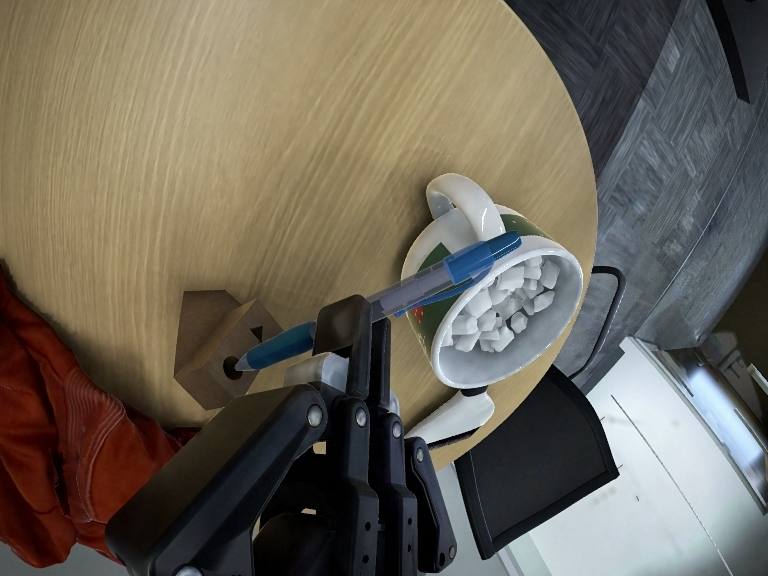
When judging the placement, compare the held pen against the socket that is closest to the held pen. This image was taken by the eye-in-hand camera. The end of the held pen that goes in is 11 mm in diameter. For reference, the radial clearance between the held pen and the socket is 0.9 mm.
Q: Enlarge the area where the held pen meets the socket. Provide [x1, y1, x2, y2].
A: [170, 300, 270, 400]
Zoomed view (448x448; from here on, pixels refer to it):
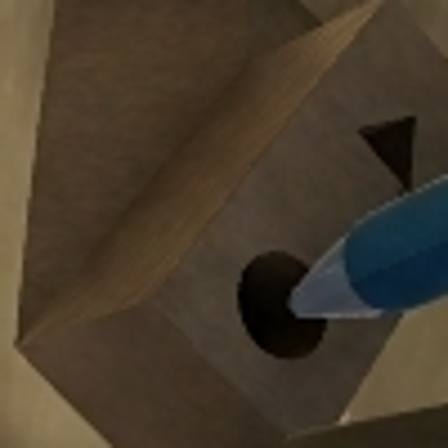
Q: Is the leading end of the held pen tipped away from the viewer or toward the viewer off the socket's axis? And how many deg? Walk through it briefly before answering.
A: If it were straight, the held pen would be seen about 38° from end-on
It's seen about 43° from end-on
Its back end leans 43 - 38 = 5° away from the viewer, so its leading end points toward the viewer
=> 5 deg toward
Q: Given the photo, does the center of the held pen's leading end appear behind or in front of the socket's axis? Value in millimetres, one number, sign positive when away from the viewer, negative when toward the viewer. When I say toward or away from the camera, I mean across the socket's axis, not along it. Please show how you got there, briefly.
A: Leading end at [293, 306], socket at [283, 305]
Gap along the axis ≈ 7.2 mm
Pushed straight in, it lands at [256, 318]
Its miss has a component of 29.7 px toward the viewer
Scale that way ≈ 6.82 px/mm
Offset = 29.7 / 6.82 = 4.4 mm
=> -4.4
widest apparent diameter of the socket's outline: 112 px
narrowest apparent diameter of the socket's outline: 85 px
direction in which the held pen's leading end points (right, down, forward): [-0.85, 0.40, 0.34]
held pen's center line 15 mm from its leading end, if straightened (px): [377, 279]
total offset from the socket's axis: 4.4 mm
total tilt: 6 deg
